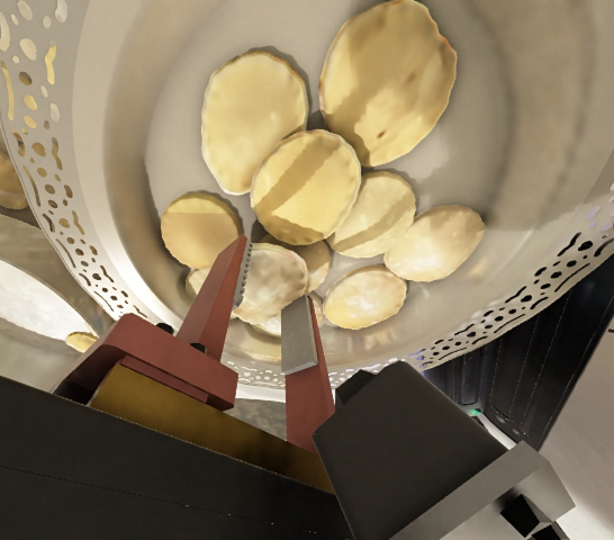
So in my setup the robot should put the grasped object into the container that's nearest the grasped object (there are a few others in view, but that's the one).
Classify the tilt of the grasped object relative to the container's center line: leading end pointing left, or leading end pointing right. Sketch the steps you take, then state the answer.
Leading end at [260, 286]
10 mm back along its center line: [261, 297]
If it were straight, that would be at [260, 297]
The difference has a component of 1.6 px right
At about 1.8 px/mm, that's 1.6 / 1.8 = 0.9 mm
Its rear end leans asin(0.9 / 10) = 5° that way, so its leading end points left
Answer: left
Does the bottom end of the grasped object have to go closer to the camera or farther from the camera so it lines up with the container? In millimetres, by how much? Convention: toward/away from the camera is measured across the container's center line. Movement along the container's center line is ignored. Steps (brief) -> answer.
Leading end at [260, 286], container at [315, 230]
Gap along the axis ≈ 6.5 mm
Pushed straight in, it lands at [260, 280]
Its miss has a component of 40.5 px farther from the camera
Scale that way ≈ 1.52 px/mm
Offset = 40.5 / 1.52 = 26.6 mm
Answer: closer, 26.6 mm
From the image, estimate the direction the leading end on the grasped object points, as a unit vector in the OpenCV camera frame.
[-0.03, -0.53, 0.85]
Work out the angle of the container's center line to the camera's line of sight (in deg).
26°
